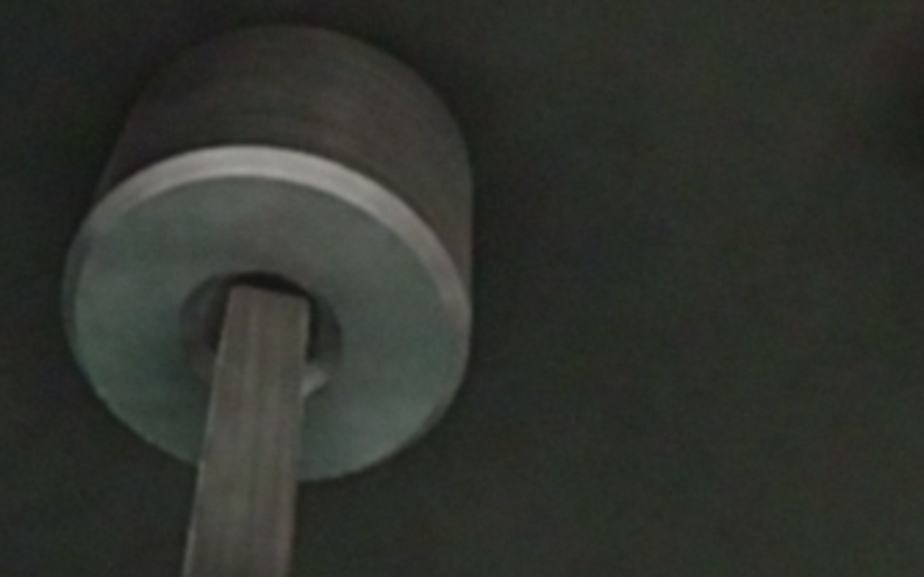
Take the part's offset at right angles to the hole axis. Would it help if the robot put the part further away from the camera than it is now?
Yes
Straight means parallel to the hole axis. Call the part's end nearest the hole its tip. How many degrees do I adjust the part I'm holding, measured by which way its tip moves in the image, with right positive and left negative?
3.4°
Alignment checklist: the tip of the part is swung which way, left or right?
left
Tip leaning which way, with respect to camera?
Away from the camera.
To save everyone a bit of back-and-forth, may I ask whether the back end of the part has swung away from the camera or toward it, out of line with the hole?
Toward
